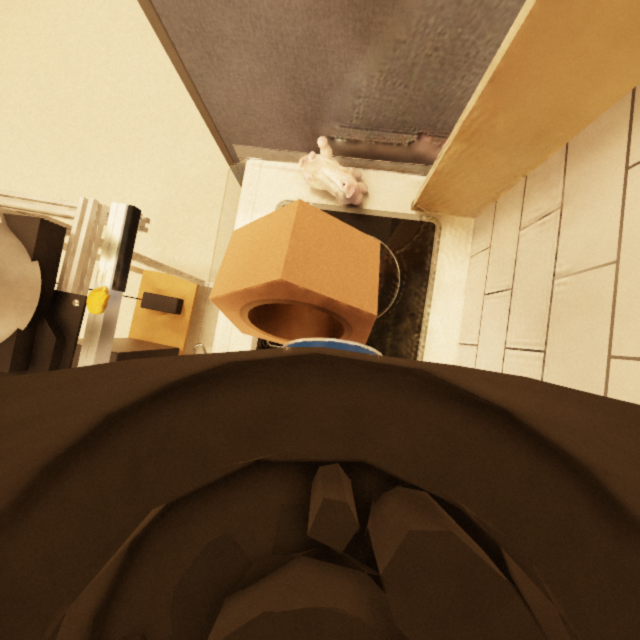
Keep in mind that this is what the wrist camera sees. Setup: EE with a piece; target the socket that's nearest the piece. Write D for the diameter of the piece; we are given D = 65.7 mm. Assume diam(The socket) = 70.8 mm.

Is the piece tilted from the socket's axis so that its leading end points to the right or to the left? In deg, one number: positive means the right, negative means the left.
-1
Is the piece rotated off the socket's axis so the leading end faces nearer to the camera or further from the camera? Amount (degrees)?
Further, 1 deg
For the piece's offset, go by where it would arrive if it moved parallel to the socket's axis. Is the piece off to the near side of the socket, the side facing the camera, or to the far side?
near
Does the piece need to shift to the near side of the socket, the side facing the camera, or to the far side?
far
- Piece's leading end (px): (331, 355)
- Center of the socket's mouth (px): (296, 326)
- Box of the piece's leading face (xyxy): [281, 336, 383, 368]
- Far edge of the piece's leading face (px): (326, 367)
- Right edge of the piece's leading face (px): (381, 362)
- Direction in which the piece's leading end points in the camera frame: [0.11, -0.90, 0.42]
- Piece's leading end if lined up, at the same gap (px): (291, 354)
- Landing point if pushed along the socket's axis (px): (335, 325)
